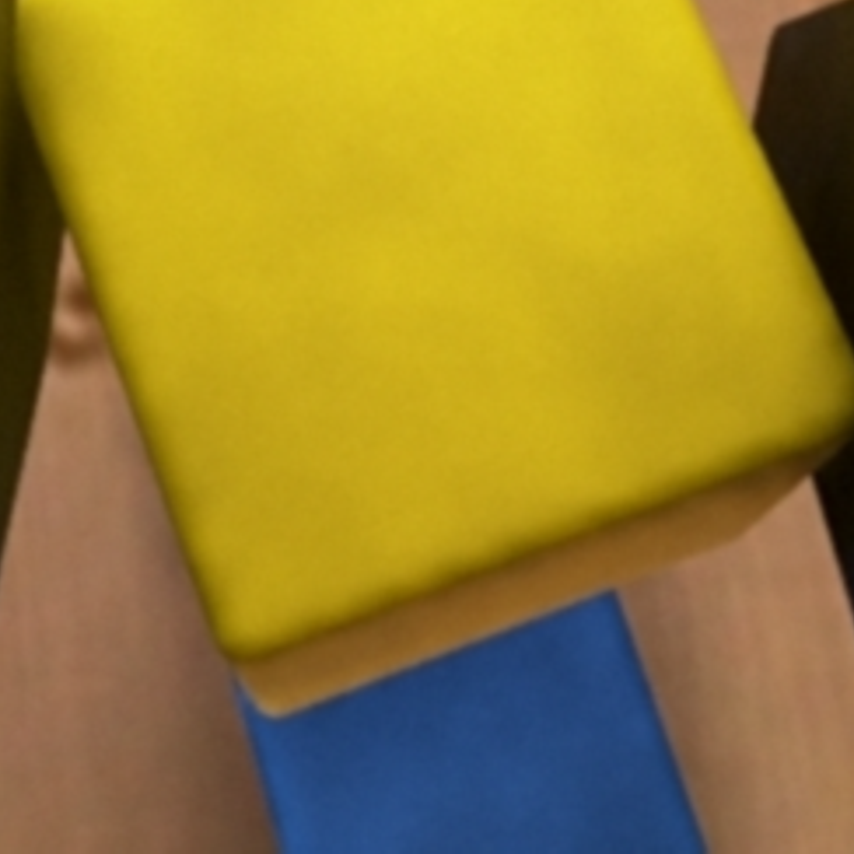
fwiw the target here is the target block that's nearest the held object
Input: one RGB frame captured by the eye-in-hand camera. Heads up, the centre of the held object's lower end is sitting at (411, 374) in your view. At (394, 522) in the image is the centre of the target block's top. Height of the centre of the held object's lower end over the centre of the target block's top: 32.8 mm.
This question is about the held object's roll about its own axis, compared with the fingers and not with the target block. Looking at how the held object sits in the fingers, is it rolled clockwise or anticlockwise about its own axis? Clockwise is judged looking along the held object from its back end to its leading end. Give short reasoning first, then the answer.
Across its leading end, its midline runs from (167, 463) to (645, 288)
Square in the fingers, that would run from (153, 374) to (665, 373)
So it's rolled about 21° anticlockwise
Final answer: Anticlockwise
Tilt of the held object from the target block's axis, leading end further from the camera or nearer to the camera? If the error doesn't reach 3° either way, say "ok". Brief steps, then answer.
If it were straight, the held object would be seen about 20° from end-on
It's seen about 15° from end-on
Its back end leans 20 - 15 = 5° nearer to the camera, so its leading end points further from the camera
Final answer: Further
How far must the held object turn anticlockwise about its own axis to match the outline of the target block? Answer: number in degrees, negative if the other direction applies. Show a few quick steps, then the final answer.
Across its leading end, its midline runs from (167, 463) to (645, 288)
Matched to the target block, that would run from (162, 446) to (651, 304)
So it's rolled about 4° anticlockwise
Final answer: -4
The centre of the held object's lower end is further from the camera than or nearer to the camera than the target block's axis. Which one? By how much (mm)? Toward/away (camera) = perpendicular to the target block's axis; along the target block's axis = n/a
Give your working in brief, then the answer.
Leading end at (411, 374), target block at (394, 522)
Gap along the axis ≈ 32.8 mm
Pushed straight on, it lands at (396, 520)
Its miss has a component of 2.7 px further from the camera
Scale that way ≈ 12.66 px/mm
Offset = 2.7 / 12.66 = 0.2 mm
Final answer: 0.2 mm further
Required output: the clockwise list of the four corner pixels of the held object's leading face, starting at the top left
(79, 217), (545, 56), (752, 536), (262, 726)
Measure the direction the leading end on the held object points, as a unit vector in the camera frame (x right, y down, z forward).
[-0.04, 0.26, 0.96]
